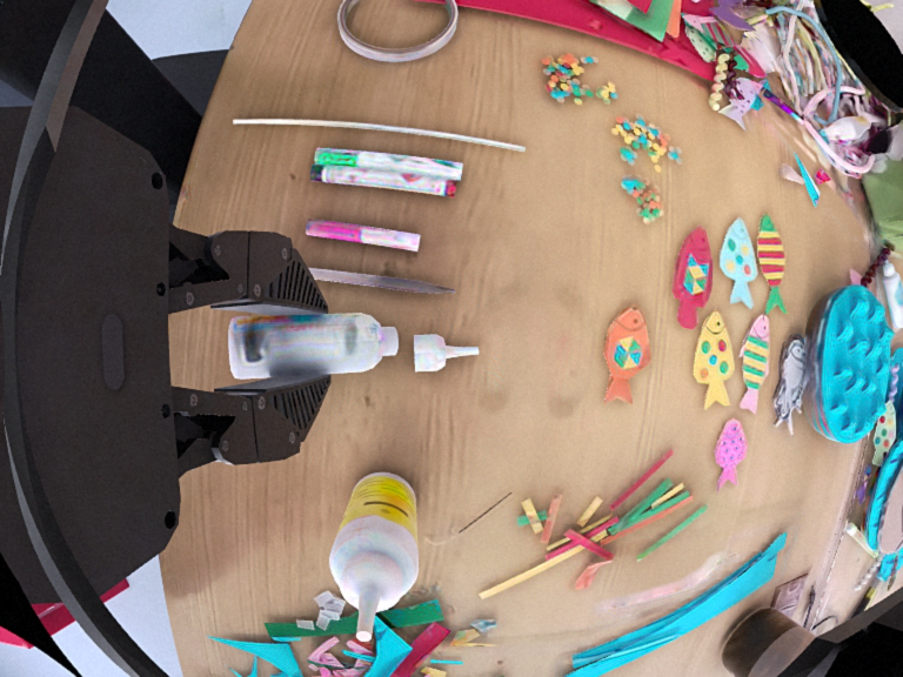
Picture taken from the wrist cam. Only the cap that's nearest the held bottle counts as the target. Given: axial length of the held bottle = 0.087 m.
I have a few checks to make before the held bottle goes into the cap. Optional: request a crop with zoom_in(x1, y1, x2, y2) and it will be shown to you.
zoom_in(270, 270, 440, 440)
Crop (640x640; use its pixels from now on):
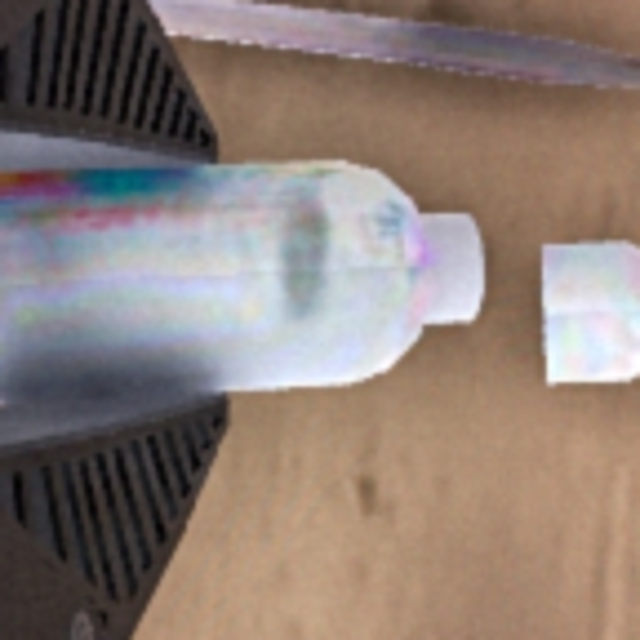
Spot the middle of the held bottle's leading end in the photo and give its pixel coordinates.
[466, 266]
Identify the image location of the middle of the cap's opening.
[544, 314]
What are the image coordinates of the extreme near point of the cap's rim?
[544, 315]
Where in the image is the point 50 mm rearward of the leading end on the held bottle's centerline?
[117, 282]
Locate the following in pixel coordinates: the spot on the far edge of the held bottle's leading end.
[449, 268]
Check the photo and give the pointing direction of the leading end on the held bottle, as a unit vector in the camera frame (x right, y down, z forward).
[0.90, -0.04, 0.44]
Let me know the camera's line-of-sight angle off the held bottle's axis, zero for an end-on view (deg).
72 degrees
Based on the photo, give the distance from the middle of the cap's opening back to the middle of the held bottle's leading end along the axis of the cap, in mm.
11.0 mm
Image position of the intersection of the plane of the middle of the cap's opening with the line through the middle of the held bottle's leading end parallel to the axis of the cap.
[542, 263]
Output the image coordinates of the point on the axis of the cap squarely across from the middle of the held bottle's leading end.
[468, 317]
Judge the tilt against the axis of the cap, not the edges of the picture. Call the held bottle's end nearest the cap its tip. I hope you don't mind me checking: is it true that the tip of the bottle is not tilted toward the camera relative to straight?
Yes
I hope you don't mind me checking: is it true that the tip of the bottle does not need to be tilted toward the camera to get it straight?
No
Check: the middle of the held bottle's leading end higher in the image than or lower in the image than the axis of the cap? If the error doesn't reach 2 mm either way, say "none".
higher
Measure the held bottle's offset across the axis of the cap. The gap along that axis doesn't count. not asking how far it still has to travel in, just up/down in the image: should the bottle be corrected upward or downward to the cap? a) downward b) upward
a
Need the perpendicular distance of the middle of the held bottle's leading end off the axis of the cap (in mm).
7.2 mm
